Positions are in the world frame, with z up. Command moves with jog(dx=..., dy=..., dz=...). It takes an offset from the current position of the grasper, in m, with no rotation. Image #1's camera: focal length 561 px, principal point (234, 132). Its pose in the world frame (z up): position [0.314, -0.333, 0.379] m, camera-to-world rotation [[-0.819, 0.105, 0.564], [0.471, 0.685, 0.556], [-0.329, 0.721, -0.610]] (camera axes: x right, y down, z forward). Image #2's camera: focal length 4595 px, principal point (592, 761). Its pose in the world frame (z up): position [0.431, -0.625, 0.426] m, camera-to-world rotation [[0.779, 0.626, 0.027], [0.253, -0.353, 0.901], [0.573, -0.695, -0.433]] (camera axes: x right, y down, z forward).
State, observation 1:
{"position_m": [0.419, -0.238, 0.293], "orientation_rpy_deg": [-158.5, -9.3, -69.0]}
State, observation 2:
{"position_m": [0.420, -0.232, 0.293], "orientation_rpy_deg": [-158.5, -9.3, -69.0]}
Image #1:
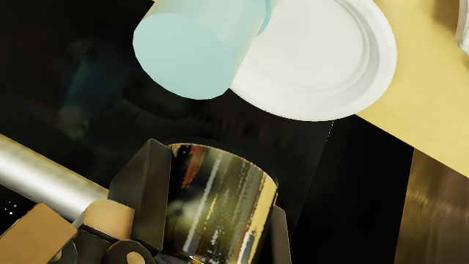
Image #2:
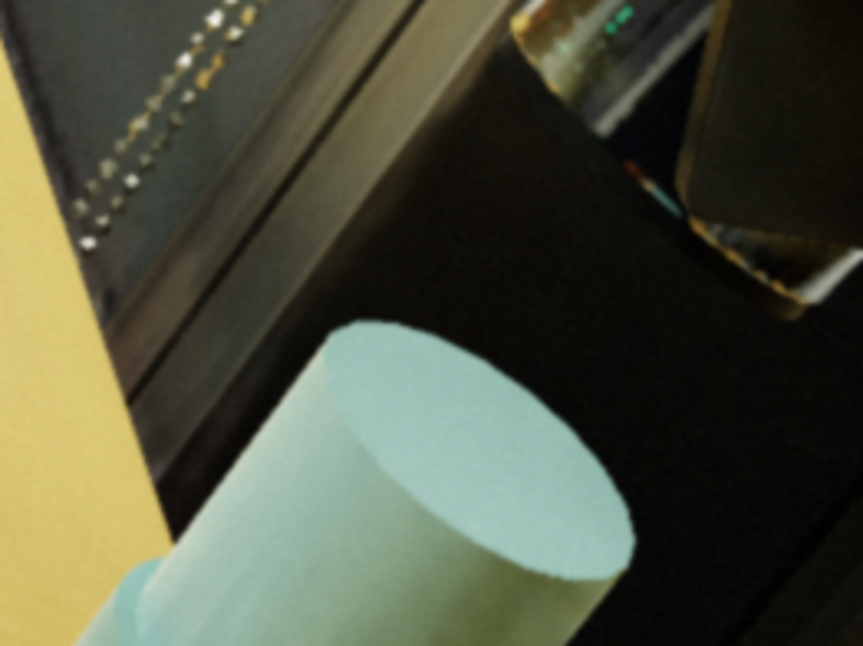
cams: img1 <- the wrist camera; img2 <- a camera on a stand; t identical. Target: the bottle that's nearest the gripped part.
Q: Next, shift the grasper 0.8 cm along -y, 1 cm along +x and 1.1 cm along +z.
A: jog(dx=0.010, dy=-0.008, dz=0.011)
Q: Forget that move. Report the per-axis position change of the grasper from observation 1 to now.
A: [0.001, 0.006, 0.000]
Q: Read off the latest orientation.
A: [-158.5, -9.3, -69.0]
